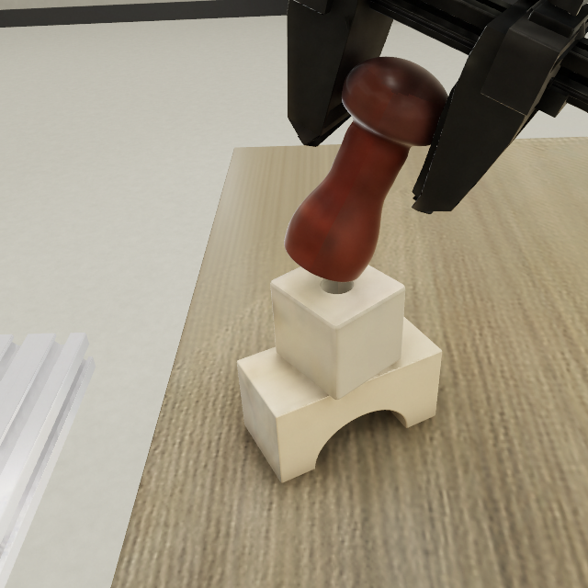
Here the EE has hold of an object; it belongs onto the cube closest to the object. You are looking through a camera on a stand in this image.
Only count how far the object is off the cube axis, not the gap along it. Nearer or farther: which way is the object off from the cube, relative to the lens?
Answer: Nearer
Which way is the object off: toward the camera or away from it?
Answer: Toward the camera, 3 mm.
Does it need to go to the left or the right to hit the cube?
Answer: right
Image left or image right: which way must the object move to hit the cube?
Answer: Image right
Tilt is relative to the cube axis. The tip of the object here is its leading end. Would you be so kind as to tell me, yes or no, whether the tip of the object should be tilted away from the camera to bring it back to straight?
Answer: Yes
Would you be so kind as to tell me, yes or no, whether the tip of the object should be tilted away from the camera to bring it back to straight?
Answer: Yes
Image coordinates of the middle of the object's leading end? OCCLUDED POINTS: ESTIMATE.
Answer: [322, 257]
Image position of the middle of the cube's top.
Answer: [337, 282]
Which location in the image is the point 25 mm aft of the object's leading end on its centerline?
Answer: [359, 181]
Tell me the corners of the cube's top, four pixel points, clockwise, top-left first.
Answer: [267, 279], [339, 246], [409, 285], [335, 326]
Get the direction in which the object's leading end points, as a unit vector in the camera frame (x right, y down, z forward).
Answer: [-0.37, 0.78, 0.51]
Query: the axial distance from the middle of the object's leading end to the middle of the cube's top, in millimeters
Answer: 11
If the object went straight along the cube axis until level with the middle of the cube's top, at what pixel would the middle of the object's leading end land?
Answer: [322, 289]
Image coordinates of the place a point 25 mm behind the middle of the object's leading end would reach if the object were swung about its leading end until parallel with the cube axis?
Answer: [319, 176]
